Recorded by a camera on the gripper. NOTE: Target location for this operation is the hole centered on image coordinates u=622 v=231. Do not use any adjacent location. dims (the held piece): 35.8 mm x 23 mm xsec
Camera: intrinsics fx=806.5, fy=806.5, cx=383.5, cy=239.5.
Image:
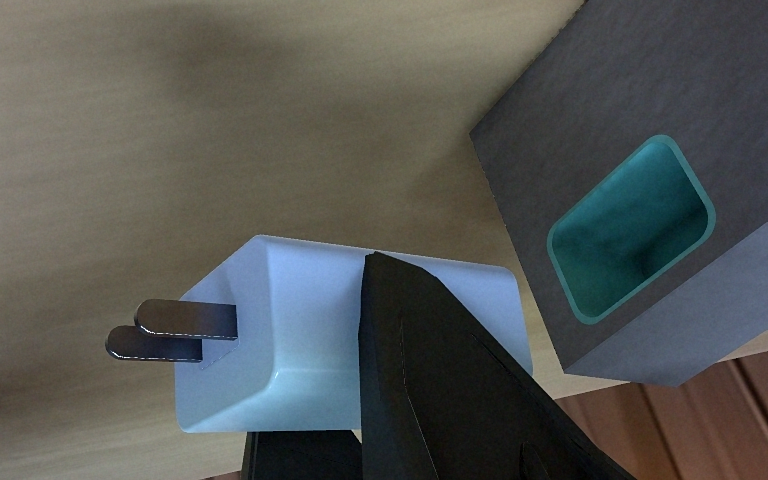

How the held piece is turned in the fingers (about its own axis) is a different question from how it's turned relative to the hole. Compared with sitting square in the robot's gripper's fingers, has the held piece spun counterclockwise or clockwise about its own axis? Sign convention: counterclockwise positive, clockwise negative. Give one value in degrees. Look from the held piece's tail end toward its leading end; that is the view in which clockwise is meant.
-14.9

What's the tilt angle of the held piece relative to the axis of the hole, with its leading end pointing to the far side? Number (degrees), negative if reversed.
0.5

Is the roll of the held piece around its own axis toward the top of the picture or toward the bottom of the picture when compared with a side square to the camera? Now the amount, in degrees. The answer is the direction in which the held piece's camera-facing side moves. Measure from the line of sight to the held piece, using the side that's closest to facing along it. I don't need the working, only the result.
up, 17.0°

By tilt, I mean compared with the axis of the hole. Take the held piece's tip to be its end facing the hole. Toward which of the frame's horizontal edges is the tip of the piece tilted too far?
Toward the top edge

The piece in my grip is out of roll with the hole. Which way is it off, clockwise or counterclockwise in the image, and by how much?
Clockwise, by 15.2°.

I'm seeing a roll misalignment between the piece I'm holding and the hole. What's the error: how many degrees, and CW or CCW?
15.2° CW

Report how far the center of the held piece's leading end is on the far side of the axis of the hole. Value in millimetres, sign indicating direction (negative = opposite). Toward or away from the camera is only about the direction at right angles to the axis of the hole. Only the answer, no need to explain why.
-18.4

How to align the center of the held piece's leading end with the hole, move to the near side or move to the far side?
far side

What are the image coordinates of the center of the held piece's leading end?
(458, 351)

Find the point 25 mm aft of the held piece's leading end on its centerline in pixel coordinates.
(344, 345)

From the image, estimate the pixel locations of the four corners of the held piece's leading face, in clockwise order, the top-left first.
(395, 319), (514, 259), (539, 391), (409, 432)

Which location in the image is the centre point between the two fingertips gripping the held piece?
(378, 340)

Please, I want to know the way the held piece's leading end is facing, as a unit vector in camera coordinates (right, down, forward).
[0.82, 0.12, 0.56]

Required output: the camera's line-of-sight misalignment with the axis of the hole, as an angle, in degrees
40.3°

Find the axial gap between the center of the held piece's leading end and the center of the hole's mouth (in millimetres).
59.2 mm

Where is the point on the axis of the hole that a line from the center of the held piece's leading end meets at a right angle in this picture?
(434, 178)

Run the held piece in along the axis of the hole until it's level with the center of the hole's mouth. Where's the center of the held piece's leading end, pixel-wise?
(658, 377)

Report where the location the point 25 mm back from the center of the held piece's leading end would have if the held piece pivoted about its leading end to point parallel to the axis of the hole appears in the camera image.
(345, 336)
